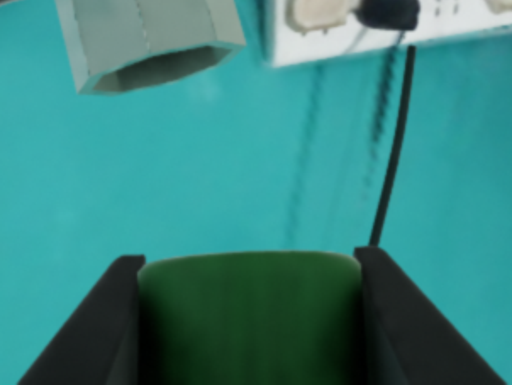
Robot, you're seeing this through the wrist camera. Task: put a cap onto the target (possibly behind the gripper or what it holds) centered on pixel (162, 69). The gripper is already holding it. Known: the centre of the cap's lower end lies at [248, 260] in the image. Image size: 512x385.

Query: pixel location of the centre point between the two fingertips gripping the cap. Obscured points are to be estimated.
[250, 295]
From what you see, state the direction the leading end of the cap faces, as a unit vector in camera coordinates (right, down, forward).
[-0.04, -0.94, 0.34]
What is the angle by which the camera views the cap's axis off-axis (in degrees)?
85°
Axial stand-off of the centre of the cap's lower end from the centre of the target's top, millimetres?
20.7 mm
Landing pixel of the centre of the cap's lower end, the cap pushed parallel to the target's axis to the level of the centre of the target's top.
[196, 66]
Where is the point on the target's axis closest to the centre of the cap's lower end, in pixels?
[214, 269]
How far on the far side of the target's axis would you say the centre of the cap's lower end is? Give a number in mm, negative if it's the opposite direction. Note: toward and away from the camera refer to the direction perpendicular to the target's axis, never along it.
2.9
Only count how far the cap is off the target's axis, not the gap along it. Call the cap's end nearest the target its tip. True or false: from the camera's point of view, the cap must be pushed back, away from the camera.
False
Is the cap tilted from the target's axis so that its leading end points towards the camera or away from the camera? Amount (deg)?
away, 4°
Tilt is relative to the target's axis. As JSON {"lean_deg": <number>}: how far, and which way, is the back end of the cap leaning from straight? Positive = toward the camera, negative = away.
{"lean_deg": 4}
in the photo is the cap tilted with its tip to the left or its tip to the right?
right
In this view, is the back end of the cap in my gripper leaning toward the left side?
Yes
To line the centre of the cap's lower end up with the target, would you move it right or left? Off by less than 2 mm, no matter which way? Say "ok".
left
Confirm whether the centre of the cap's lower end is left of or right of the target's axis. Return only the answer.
right
